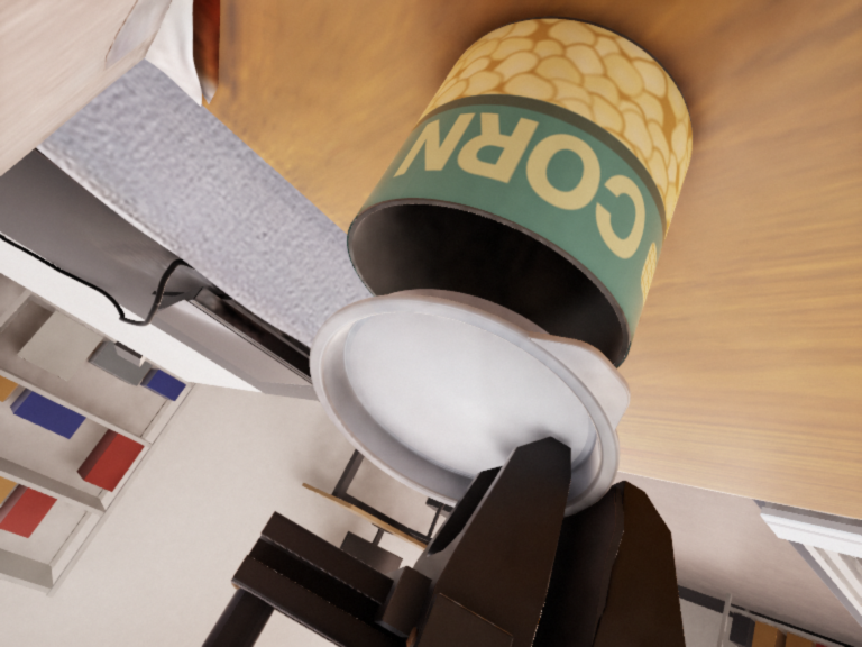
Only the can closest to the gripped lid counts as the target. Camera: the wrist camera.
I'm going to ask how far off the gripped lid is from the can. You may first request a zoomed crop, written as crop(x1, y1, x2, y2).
crop(260, 30, 760, 530)
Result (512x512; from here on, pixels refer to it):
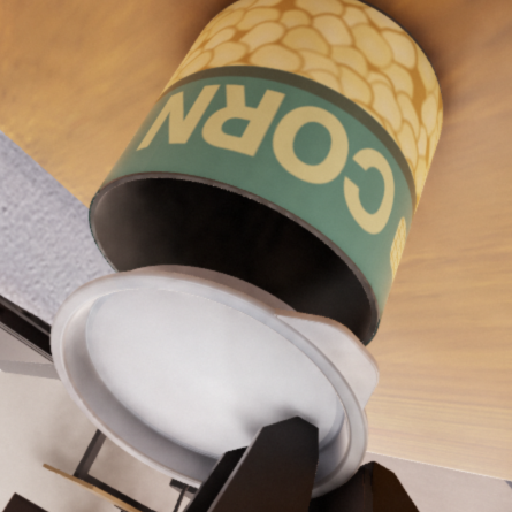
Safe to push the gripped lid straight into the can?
No. Swing the gripped lid's rear end 19° away from the camera, pivoting on its leading end. Move the gripped lid 5.5 mm left and 8.0 mm toward the camera. Then slide it straight in.
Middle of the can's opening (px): [222, 283]
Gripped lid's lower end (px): [207, 375]
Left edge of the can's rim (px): [93, 224]
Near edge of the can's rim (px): [256, 200]
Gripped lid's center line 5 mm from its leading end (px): [199, 393]
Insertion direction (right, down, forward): [0.42, -0.82, 0.39]
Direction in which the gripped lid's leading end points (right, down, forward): [0.38, -0.63, 0.67]
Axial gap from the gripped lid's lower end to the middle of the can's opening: 17.6 mm
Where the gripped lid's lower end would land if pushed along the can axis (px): [238, 308]
